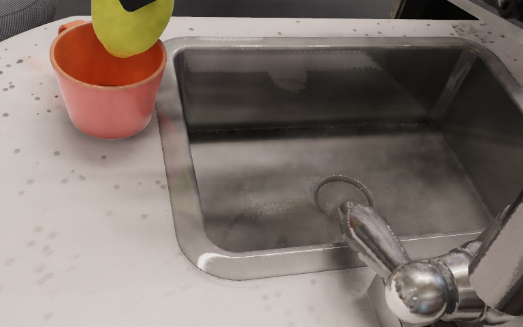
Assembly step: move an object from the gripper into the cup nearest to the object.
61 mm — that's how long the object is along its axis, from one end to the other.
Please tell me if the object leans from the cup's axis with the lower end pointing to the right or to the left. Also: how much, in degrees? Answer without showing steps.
left, 12.1°
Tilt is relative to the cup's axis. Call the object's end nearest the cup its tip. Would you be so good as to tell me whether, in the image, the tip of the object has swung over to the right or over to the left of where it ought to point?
It has swung 12.1° over to the left.
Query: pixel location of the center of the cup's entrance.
(109, 51)
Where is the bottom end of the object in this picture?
(118, 51)
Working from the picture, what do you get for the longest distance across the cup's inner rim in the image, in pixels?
109 px
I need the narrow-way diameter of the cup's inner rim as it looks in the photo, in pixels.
64 px
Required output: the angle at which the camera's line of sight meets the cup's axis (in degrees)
53.1°
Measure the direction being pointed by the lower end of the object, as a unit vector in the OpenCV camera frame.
[-0.36, 0.65, 0.67]
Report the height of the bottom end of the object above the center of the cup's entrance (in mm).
0.6 mm
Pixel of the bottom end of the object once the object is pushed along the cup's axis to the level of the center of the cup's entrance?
(118, 52)
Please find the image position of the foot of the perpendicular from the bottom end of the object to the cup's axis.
(109, 50)
